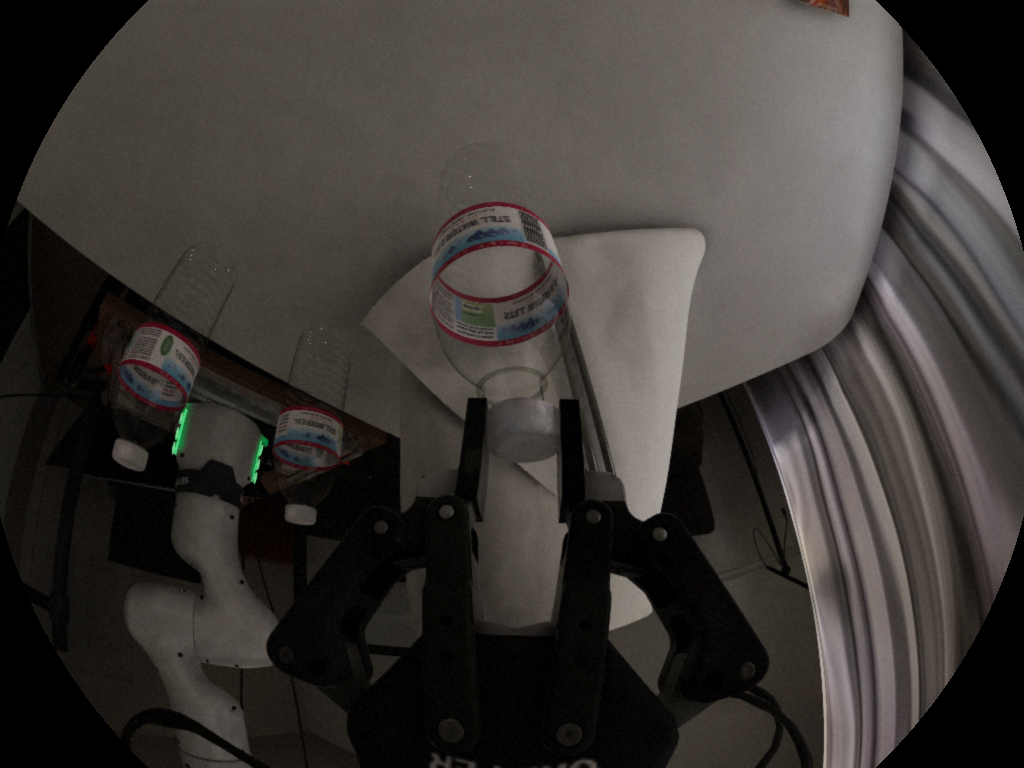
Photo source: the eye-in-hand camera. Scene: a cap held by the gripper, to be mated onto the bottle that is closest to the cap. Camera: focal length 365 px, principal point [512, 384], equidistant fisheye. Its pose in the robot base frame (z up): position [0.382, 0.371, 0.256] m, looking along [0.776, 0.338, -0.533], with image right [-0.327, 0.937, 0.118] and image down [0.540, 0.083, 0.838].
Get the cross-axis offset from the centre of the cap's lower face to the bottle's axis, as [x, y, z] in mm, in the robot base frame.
[0.4, -2.7, 0.0]

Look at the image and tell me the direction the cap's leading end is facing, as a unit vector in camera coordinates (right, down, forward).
[0.03, -0.80, 0.61]

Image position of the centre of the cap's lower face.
[523, 419]

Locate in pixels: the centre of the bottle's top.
[515, 412]

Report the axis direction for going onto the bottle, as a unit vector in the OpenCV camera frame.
[-0.12, -0.84, 0.53]

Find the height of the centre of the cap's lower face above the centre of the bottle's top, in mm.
2.6 mm

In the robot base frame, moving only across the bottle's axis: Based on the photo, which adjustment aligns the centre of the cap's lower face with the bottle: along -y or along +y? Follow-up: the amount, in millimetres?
-y, 2.7 mm

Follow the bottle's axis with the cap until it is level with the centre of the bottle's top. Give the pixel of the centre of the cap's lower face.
[522, 412]

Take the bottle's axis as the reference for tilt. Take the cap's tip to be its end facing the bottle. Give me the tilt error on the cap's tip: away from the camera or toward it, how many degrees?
Away from the camera, 5.6°

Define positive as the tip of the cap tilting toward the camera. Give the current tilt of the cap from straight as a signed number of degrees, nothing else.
-5.6

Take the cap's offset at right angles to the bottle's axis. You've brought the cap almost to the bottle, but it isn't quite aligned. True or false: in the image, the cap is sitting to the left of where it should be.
False

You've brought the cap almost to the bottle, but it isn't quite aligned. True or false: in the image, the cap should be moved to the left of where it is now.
True

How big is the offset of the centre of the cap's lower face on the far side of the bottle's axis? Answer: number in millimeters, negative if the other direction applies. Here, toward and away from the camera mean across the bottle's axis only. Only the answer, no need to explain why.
0.7

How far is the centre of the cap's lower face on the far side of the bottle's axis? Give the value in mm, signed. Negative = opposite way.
0.7

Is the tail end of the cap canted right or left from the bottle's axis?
Left

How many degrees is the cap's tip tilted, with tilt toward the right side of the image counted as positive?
7.9°

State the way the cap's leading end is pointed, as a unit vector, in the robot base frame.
[0.03, 0.16, -0.99]

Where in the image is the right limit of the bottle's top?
[545, 408]

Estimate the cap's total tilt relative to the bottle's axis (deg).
9.6°
